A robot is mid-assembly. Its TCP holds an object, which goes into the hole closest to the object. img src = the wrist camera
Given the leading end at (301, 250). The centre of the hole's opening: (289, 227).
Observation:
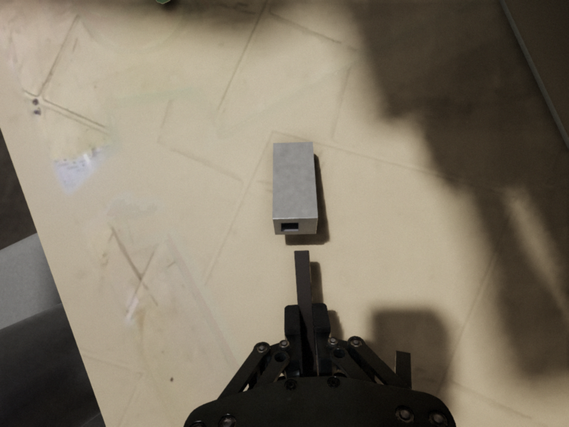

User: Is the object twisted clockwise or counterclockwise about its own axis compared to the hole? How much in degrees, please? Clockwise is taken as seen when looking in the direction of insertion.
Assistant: Can't tell exactly from this view: somewhere between 1.0 deg clockwise and 29.0 deg counterclockwise. I'd look again from closer, or from another side.
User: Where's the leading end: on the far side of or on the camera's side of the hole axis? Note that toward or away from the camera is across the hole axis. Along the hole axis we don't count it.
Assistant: Far side
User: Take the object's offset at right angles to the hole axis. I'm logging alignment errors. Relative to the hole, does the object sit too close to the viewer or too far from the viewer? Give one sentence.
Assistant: It sits too far from the viewer.
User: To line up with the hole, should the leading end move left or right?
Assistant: Left
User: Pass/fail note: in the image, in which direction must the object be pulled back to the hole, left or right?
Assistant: Left
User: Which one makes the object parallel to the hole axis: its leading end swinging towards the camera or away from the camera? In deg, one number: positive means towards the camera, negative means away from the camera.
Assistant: -20.9
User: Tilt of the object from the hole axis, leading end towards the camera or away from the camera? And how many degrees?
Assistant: 20.9 deg towards
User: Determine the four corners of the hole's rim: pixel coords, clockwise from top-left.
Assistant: (280, 223), (298, 222), (298, 230), (281, 231)
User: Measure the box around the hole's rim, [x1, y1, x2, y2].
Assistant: [280, 222, 298, 231]
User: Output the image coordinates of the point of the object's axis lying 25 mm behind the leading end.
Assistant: (304, 296)
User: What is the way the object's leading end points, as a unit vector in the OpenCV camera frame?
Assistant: [-0.05, -0.99, 0.13]
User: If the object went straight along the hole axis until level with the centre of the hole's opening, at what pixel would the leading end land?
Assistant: (300, 231)
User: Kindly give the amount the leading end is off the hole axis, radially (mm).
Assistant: 9
